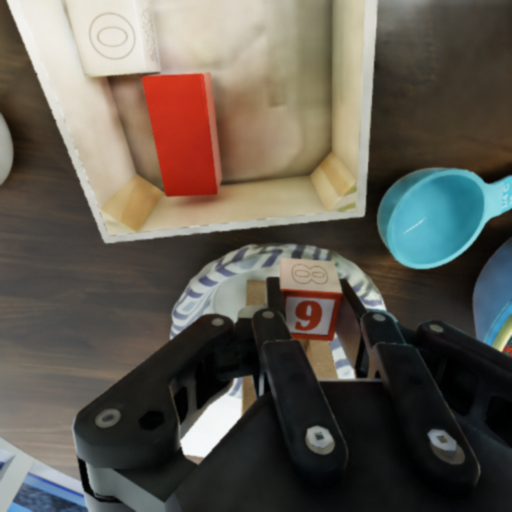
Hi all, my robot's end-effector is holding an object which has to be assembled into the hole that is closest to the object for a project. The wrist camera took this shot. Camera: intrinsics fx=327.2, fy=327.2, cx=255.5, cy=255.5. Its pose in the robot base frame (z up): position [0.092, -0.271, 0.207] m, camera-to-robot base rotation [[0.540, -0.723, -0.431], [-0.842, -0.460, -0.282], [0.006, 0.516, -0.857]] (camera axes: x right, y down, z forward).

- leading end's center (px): (302, 319)
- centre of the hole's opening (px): (286, 357)
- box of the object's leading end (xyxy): [275, 300, 333, 341]
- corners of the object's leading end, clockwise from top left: (275, 300), (325, 303), (333, 341), (275, 337)
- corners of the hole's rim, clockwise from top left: (260, 336), (309, 338), (317, 380), (261, 378)
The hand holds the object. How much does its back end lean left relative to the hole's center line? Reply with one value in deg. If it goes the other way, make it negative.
1
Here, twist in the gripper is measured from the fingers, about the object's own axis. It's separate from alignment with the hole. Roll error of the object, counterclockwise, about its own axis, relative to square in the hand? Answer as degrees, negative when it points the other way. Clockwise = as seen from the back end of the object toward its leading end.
-3
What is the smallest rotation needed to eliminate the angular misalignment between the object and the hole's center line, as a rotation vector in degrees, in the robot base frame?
[0, 0, -1]
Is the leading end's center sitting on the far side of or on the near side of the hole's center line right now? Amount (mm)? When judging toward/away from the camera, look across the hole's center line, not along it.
2 mm to the far side
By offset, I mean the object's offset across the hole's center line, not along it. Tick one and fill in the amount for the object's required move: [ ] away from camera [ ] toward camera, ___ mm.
Toward camera, 2 mm
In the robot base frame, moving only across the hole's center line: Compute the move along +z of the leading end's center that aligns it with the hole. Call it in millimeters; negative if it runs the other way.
1
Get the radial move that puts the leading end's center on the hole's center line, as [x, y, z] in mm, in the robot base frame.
[-2.6, 4.7, 1.1]
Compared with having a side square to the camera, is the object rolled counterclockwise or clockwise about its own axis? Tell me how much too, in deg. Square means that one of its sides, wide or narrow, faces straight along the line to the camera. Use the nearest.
10° counterclockwise
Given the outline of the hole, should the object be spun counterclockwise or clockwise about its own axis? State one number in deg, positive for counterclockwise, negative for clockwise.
3
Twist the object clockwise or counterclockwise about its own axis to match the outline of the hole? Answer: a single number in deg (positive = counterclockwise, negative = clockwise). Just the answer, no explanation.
3
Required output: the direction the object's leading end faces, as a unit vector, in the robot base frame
[-0.87, -0.50, 0.01]
